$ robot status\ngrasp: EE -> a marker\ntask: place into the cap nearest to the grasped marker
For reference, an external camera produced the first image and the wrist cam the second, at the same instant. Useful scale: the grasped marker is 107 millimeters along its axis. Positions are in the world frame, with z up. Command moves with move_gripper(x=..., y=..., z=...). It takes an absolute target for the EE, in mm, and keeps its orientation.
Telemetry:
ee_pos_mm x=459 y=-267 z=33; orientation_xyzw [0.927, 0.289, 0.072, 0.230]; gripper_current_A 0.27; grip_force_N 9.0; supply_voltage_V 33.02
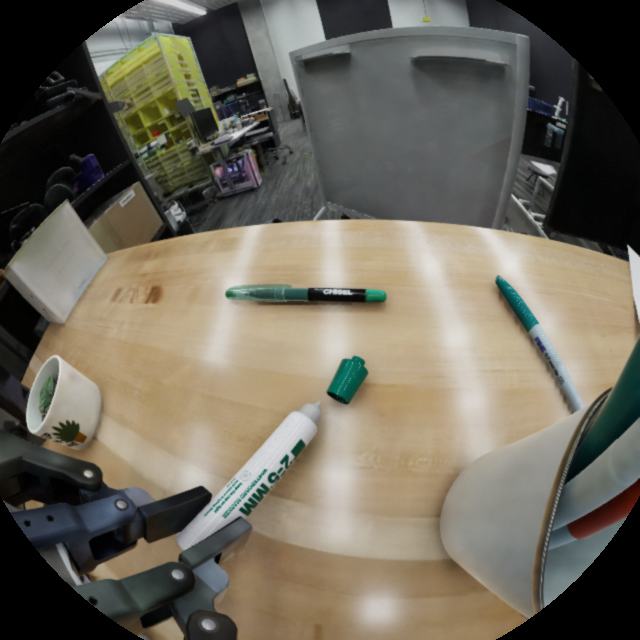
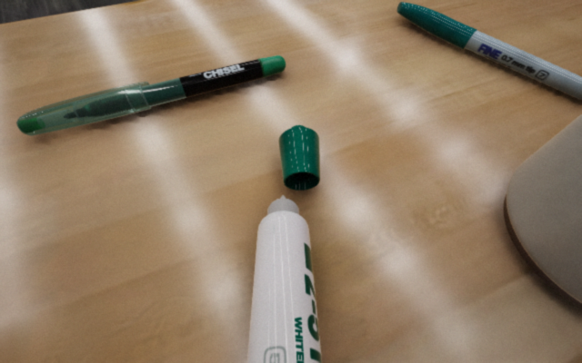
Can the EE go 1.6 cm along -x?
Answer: move_gripper(x=443, y=-267, z=33)
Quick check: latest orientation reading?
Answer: [0.927, 0.289, 0.072, 0.230]
